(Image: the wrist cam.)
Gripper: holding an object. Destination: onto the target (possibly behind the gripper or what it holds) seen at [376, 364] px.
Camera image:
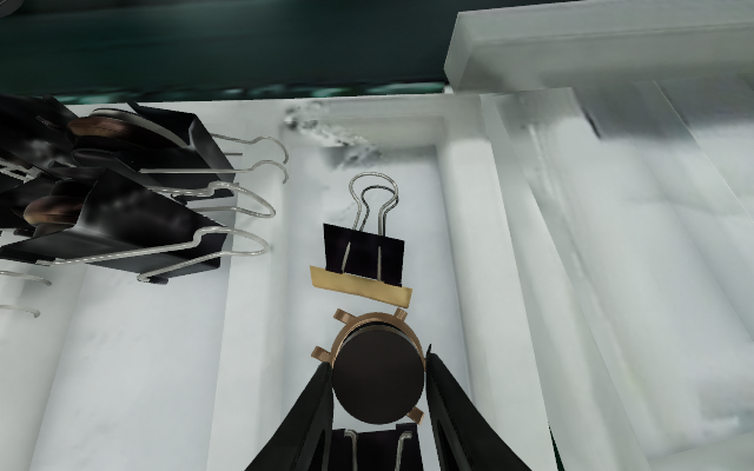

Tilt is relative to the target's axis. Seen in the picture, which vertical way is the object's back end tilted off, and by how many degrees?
Down, 14°
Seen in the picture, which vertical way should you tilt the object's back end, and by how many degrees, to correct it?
Up, 14°
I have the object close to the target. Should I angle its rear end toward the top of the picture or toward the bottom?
Top
